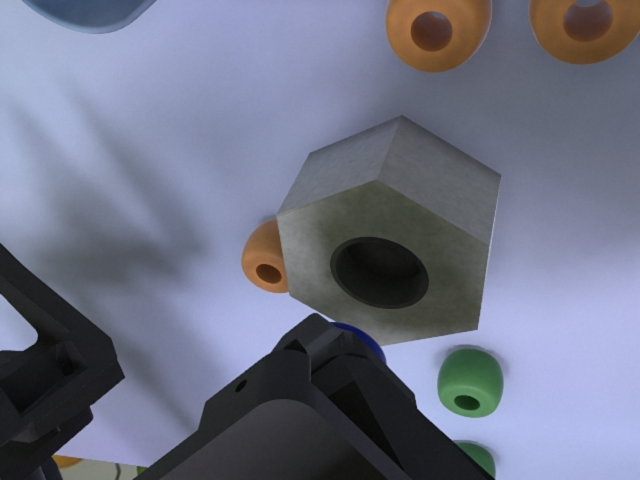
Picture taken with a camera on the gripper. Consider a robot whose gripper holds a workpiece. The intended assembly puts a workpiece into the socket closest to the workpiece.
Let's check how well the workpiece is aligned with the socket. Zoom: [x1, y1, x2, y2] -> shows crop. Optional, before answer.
[310, 190, 550, 430]
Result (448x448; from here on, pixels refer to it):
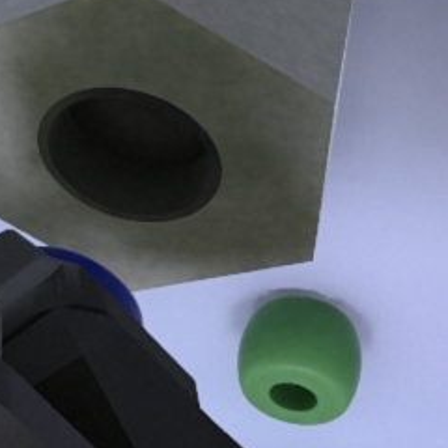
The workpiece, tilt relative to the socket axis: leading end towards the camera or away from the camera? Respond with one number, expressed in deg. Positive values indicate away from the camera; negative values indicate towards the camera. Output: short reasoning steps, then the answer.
Leading end at (78, 291)
10 mm back along its center line: (52, 337)
If it were straight, that would be at (62, 339)
The difference has a component of 2.3 px away from the camera
At about 3.4 px/mm, that's 2.3 / 3.4 = 0.7 mm
Its back end leans asin(0.7 / 10) = 4° that way, so its leading end points towards the camera
=> -4
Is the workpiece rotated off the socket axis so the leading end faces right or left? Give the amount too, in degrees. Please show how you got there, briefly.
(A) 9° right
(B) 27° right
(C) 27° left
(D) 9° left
Leading end at (78, 291)
10 mm back along its center line: (52, 337)
If it were straight, that would be at (62, 339)
The difference has a component of 9.3 px left
At about 6.15 px/mm, that's 9.3 / 6.15 = 1.5 mm
Its back end leans asin(1.5 / 10) = 9° that way, so its leading end points right
=> A
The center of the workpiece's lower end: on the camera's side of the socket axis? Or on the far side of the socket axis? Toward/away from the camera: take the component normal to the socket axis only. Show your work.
Leading end at (78, 291), socket at (127, 158)
Gap along the axis ≈ 25.7 mm
Pushed straight in, it lands at (114, 182)
Its miss has a component of 27.6 px away from the camera
Scale that way ≈ 3.66 px/mm
Offset = 27.6 / 3.66 = 7.5 mm
=> far side
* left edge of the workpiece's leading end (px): (13, 258)
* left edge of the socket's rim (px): (48, 131)
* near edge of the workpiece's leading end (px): (90, 252)
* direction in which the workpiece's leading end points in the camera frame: [0.45, -0.65, 0.61]
